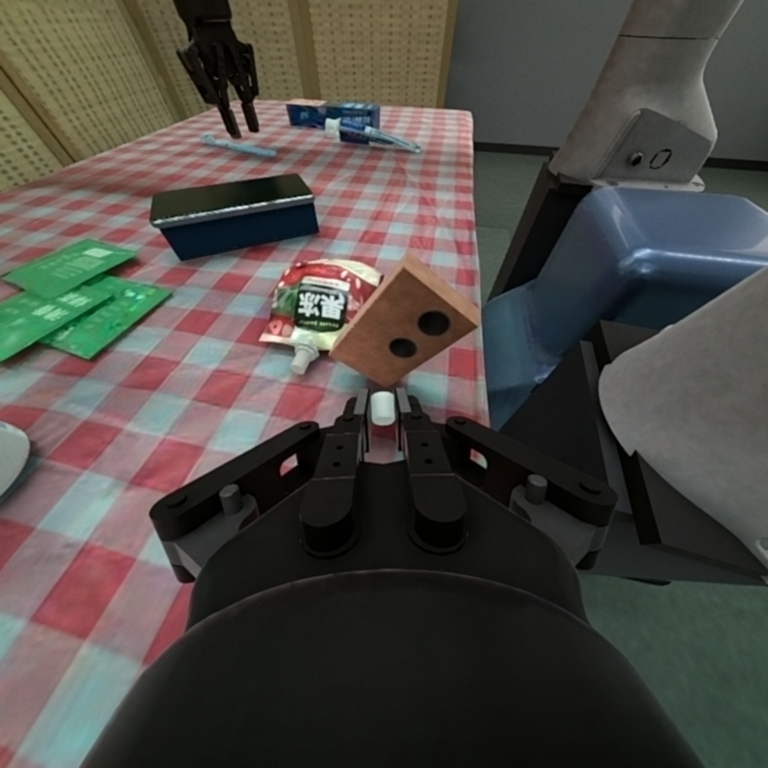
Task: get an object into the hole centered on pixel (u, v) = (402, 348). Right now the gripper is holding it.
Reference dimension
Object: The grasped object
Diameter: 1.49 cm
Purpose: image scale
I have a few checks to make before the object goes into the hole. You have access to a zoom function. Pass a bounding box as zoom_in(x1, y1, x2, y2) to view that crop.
zoom_in(330, 310, 450, 430)
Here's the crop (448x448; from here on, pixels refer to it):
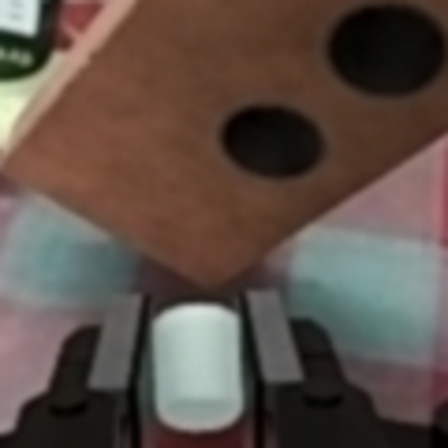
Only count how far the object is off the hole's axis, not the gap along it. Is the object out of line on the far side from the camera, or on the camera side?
On the far side from the camera, 23.6 mm.
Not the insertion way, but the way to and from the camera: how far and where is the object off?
23.6 mm too far from the camera
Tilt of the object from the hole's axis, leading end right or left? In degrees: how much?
Left, 13°
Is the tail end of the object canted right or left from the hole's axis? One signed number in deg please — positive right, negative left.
+13
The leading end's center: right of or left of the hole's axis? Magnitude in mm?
Left, 5.0 mm
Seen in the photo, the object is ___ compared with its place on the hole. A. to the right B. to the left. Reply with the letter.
B
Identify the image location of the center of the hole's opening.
(271,143)
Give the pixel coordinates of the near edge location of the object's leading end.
(202,304)
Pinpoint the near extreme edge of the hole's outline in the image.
(280,108)
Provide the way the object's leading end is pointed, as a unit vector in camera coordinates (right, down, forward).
[-0.02, -0.86, 0.52]
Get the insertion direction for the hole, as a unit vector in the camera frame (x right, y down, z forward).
[0.20, -0.81, 0.56]
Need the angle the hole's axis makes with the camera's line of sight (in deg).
47°
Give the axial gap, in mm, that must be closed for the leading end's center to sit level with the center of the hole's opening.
22.0 mm
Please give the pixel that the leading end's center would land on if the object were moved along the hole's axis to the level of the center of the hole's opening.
(222,224)
